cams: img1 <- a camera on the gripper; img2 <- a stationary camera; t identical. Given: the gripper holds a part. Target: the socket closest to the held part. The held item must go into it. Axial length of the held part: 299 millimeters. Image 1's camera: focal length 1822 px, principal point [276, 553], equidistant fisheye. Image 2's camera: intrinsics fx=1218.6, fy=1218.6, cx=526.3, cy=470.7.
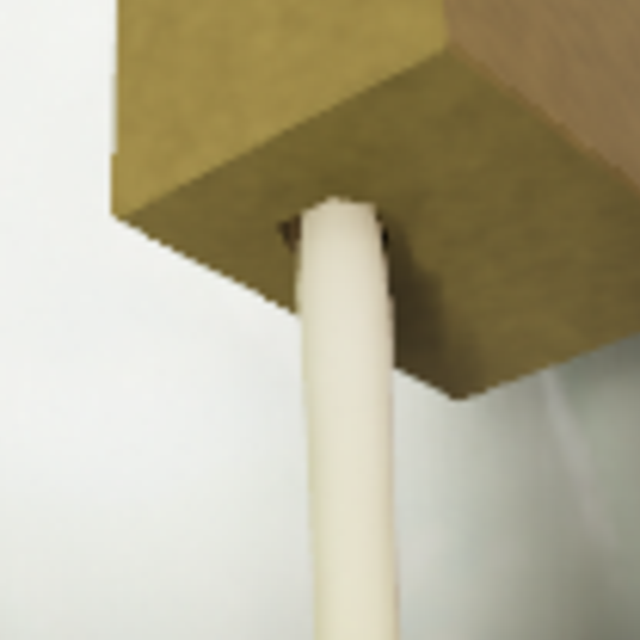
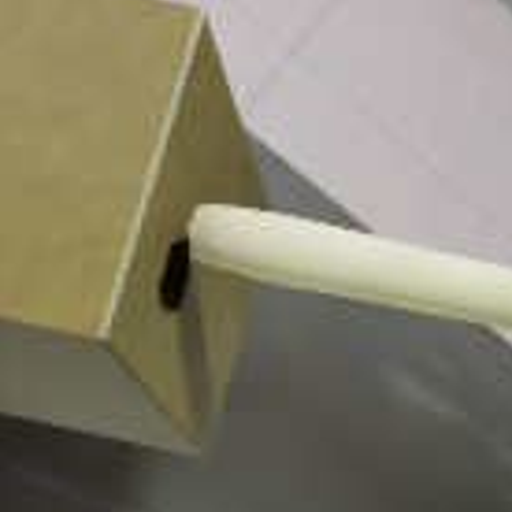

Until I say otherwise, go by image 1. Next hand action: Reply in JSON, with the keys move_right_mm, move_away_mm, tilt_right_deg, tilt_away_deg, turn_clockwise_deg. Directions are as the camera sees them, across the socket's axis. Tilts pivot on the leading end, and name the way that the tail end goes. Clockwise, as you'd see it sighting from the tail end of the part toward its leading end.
{"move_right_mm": -0.6, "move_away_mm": 5.5, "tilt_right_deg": 1, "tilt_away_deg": 1, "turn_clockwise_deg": 0}
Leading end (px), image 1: [340, 206]
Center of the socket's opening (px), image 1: [333, 233]
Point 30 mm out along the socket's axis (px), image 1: [351, 595]
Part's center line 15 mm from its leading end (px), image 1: [348, 382]
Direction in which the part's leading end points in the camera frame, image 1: [-0.02, -0.93, 0.38]
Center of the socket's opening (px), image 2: [175, 279]
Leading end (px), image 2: [187, 228]
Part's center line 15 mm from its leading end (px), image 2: [341, 262]
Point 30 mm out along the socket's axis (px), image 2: [476, 346]
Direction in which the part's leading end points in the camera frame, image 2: [-0.98, -0.21, 0.00]
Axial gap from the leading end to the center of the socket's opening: 0.001 m
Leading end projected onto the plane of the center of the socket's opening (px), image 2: [177, 226]
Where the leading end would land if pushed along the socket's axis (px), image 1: [339, 195]
